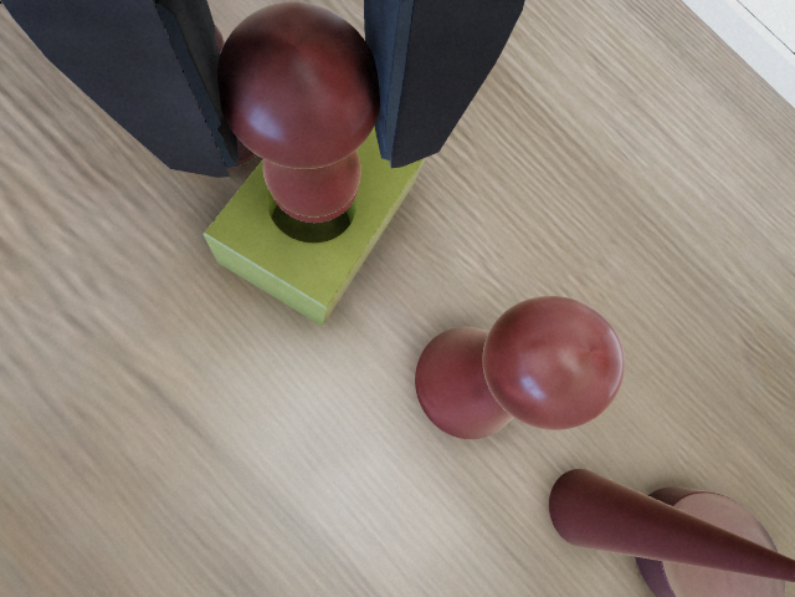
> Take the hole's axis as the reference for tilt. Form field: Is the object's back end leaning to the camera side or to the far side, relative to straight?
The back end leans 9° to the camera side.
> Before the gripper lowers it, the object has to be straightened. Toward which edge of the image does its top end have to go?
Right
